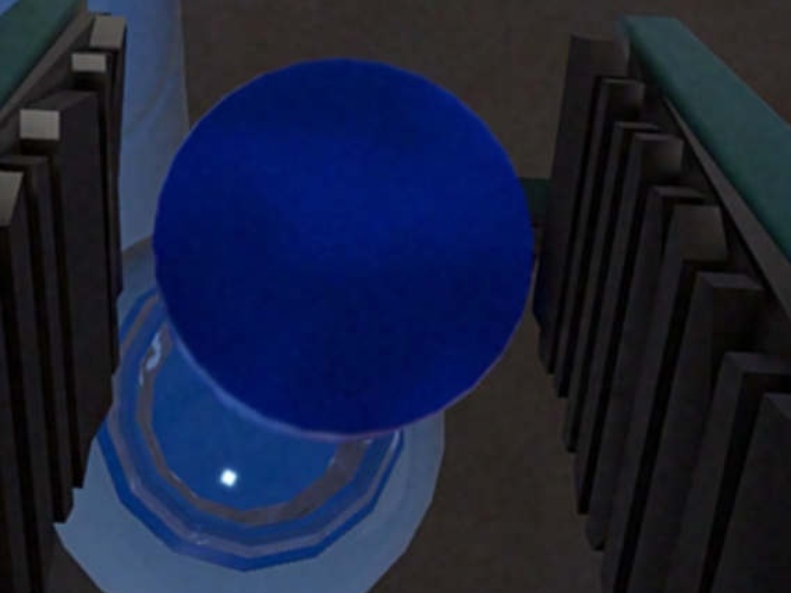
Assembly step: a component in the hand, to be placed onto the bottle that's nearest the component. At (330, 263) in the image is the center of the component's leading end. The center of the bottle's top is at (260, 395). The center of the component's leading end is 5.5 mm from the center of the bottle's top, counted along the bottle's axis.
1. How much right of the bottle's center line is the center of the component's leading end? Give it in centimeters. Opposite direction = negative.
+0.57
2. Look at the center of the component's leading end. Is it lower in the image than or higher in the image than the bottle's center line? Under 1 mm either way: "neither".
Higher
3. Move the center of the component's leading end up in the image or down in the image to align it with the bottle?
Down
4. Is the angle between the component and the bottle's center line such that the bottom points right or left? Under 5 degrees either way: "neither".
neither
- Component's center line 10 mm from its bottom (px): (342, 241)
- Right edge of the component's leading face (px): (501, 265)
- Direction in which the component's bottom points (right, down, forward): [-0.05, 0.29, 0.96]
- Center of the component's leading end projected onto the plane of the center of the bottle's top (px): (324, 274)
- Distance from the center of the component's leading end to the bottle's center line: 1.20 cm
